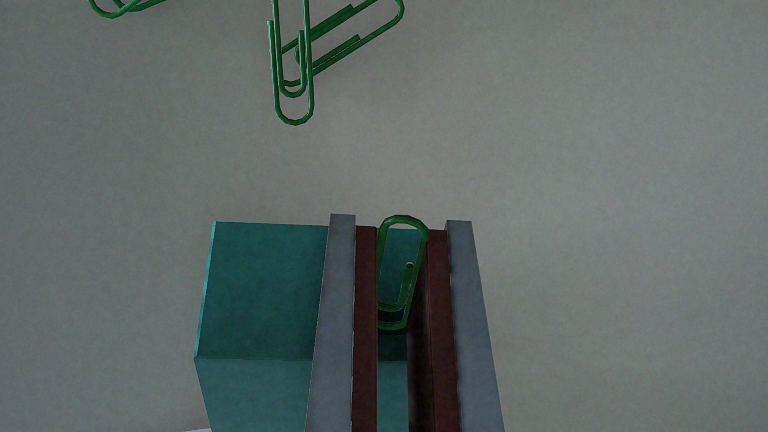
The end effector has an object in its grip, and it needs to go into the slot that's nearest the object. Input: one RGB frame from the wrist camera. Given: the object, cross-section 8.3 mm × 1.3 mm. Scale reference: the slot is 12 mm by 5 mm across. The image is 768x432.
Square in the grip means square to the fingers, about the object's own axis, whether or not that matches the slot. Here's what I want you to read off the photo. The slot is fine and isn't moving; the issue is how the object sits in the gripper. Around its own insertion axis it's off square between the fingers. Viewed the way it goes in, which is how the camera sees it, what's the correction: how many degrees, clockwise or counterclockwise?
11 degrees counterclockwise
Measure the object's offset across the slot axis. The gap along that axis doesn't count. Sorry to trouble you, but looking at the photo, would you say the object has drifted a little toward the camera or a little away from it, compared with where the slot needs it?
toward
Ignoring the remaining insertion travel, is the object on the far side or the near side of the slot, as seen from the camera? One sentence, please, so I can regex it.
It is on the near side.
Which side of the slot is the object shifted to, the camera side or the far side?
The camera side, 1.7 mm.
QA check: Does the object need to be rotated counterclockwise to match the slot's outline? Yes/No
Yes
